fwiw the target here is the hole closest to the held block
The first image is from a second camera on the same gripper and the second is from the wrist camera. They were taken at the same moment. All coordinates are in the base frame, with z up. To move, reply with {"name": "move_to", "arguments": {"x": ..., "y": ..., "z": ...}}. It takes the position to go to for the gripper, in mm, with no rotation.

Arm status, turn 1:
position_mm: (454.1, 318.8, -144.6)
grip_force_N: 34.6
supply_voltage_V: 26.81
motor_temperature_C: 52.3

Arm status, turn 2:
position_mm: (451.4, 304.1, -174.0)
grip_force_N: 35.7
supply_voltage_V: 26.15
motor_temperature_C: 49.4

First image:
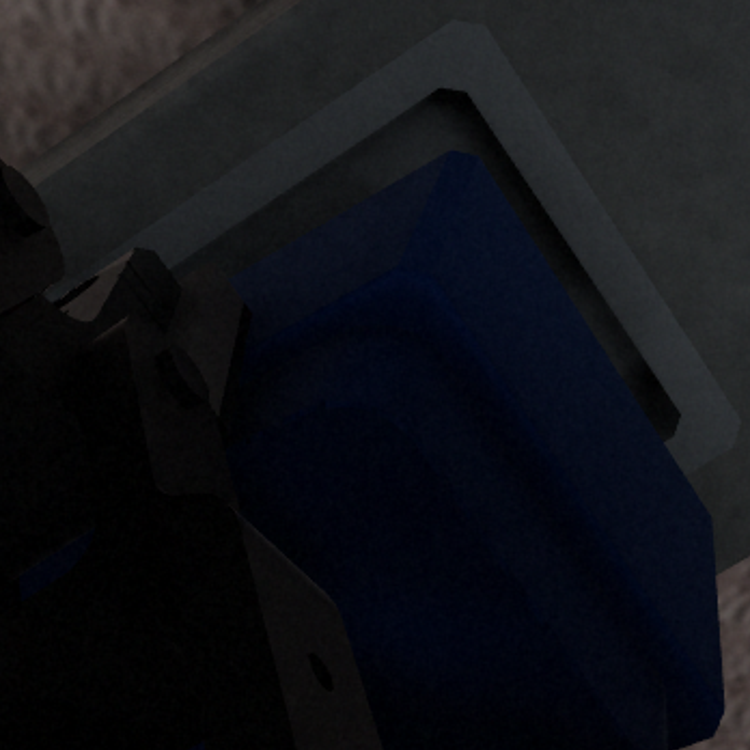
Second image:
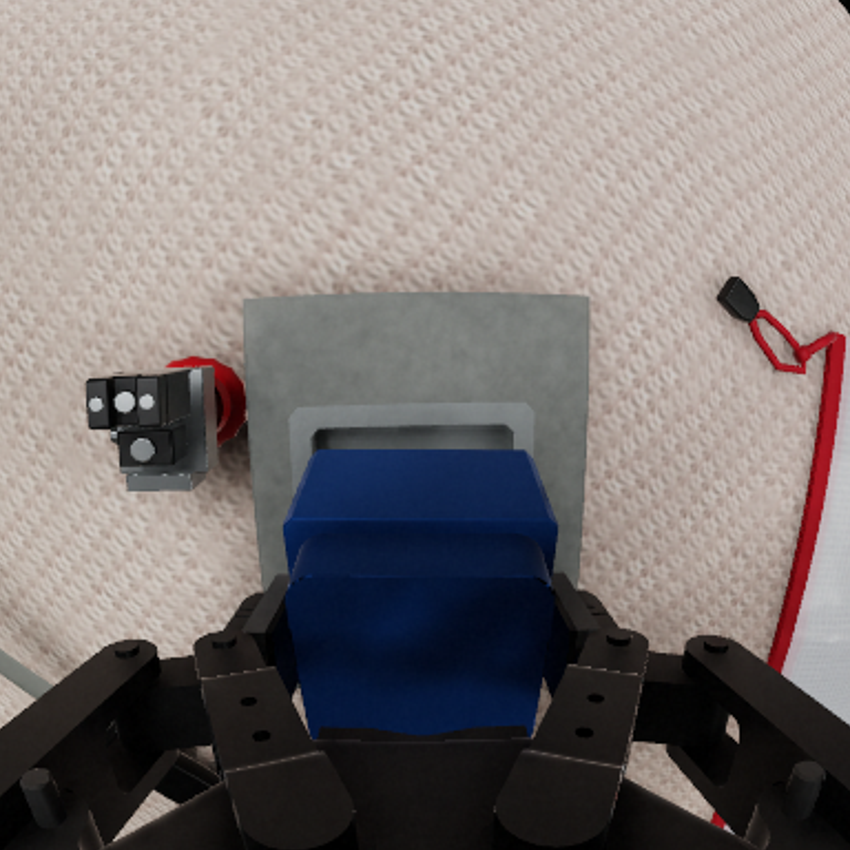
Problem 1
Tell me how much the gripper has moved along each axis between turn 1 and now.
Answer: (-2.7, -14.7, -29.4)
